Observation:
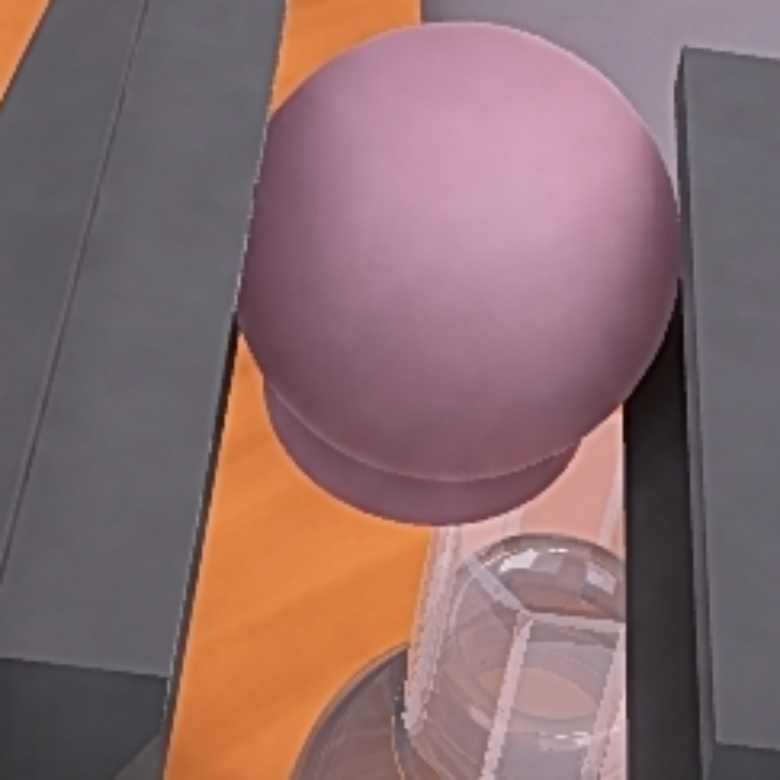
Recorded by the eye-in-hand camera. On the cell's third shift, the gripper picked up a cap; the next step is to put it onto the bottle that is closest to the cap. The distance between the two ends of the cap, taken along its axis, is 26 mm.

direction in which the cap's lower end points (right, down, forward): [-0.17, 0.74, 0.65]
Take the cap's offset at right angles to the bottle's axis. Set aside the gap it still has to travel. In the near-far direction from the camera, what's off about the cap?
It's too near the camera.
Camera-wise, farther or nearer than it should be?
Nearer
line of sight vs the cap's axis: 37.5 deg
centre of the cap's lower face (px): [426, 389]
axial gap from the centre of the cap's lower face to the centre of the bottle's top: 13.6 mm
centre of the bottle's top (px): [582, 514]
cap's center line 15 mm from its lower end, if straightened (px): [458, 222]
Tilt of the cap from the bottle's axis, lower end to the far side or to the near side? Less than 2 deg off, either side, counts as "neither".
neither
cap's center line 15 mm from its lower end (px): [460, 225]
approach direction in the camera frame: [-0.17, 0.75, 0.64]
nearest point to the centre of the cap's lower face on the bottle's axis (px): [616, 380]
